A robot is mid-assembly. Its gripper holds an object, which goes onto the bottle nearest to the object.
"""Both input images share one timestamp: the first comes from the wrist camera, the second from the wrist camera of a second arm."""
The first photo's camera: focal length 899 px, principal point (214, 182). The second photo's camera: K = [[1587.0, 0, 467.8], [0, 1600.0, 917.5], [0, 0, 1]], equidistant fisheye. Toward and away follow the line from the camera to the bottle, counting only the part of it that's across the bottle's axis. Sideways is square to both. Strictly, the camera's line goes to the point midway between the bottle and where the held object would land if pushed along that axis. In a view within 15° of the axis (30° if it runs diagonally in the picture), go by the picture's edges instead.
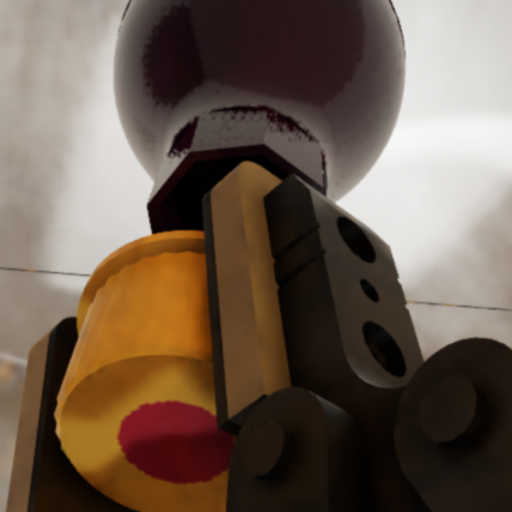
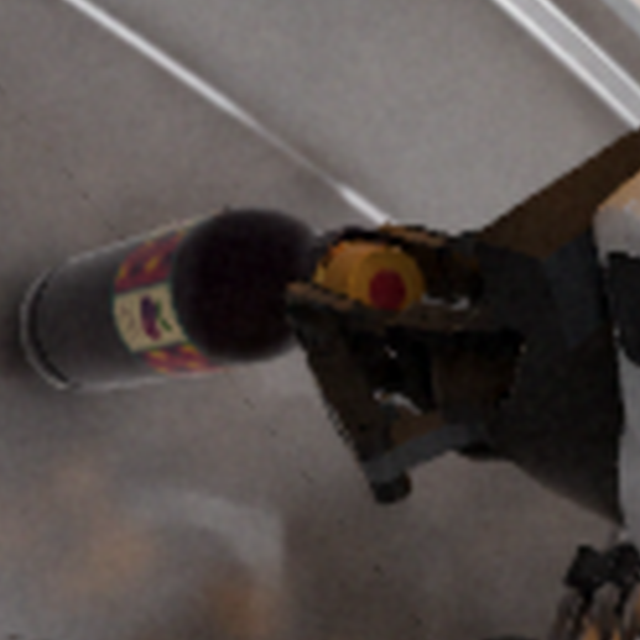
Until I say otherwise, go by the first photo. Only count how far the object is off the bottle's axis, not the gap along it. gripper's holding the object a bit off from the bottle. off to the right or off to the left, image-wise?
to the left

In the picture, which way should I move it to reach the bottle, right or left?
right

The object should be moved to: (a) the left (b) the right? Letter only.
b

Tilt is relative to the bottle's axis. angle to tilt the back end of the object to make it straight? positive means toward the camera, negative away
+9.1°

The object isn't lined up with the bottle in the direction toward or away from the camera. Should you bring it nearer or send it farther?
Nearer

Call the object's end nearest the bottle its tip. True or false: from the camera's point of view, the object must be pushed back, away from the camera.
False

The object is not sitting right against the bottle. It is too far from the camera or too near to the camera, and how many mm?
Too far from the camera, by 12 mm.
